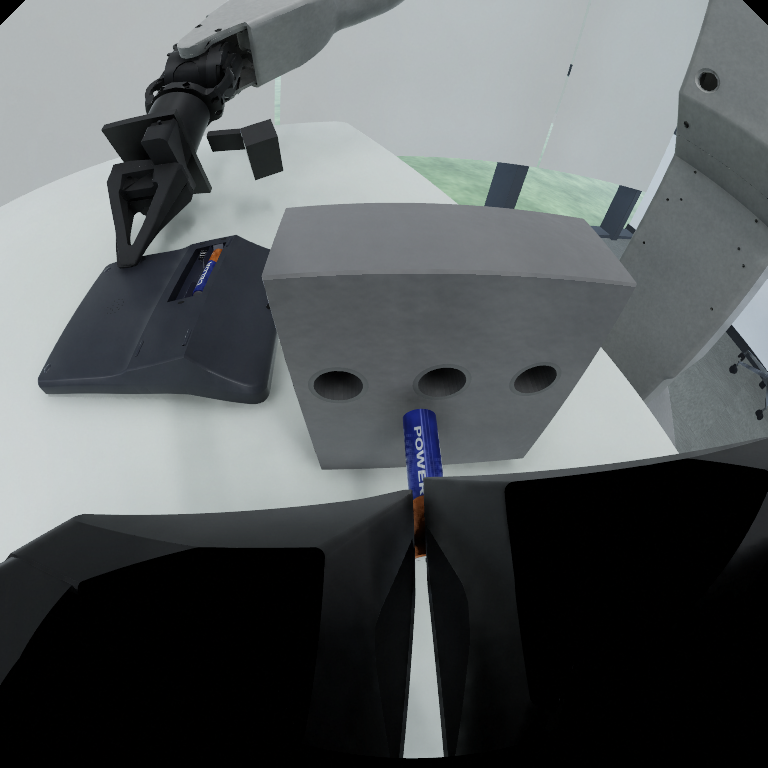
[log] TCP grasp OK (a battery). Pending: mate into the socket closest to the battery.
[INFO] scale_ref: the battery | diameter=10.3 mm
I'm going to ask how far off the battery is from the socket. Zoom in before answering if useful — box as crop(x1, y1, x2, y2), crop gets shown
crop(320, 330, 500, 510)
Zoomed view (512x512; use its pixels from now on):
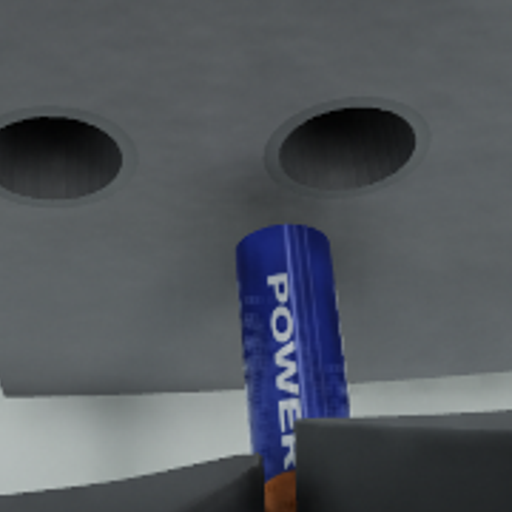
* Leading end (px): (281, 243)
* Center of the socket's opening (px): (347, 151)
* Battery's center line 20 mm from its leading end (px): (299, 414)
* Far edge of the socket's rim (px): (351, 189)
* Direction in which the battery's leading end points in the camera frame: [-0.04, -0.80, 0.60]
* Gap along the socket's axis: 0.0063 m
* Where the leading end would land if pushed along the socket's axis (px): (276, 196)
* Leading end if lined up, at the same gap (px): (356, 199)

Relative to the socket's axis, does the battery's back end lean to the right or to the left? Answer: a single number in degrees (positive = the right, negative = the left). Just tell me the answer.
-1

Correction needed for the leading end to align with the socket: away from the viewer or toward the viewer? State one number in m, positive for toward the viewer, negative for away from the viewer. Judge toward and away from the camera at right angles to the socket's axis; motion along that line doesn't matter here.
0.0065

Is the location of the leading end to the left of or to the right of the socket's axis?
Left

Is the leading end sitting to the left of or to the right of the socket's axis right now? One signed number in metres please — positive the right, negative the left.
-0.0084
